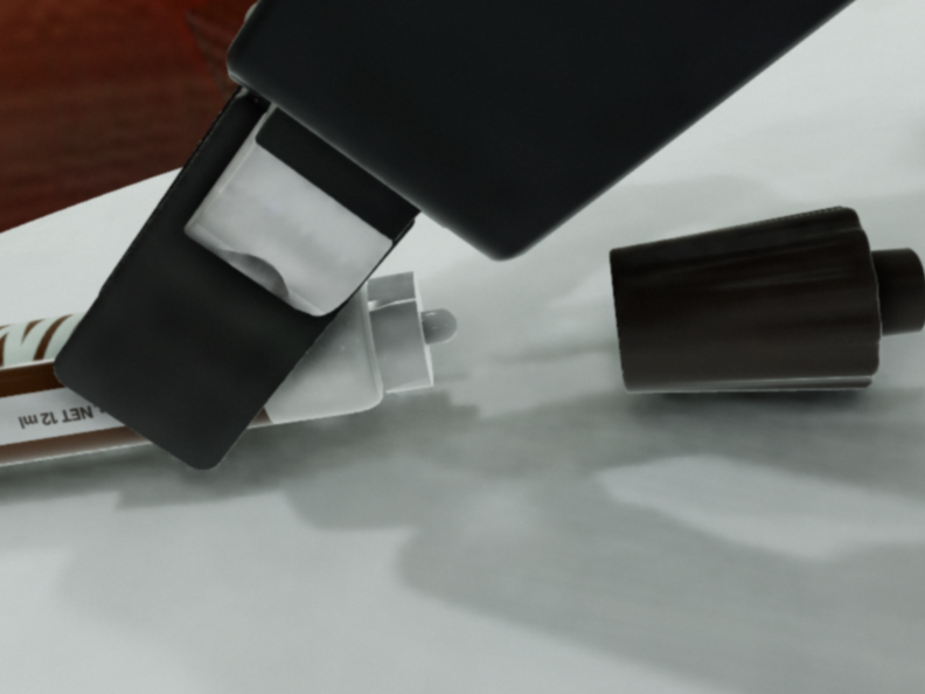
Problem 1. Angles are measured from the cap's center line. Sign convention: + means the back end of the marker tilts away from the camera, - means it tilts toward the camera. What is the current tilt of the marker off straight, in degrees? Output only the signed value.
-6
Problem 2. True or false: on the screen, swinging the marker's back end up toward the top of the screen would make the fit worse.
False
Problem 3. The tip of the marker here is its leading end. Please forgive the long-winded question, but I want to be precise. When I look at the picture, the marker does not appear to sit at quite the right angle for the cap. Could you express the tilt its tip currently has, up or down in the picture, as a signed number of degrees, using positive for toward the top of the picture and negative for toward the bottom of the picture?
+3°
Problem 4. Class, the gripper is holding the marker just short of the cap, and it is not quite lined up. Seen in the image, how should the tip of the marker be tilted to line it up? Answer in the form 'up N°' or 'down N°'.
down 3°
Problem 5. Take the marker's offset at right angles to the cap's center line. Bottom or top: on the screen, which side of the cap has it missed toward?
top
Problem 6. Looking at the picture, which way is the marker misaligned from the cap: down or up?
Up
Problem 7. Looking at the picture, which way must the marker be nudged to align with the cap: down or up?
Down
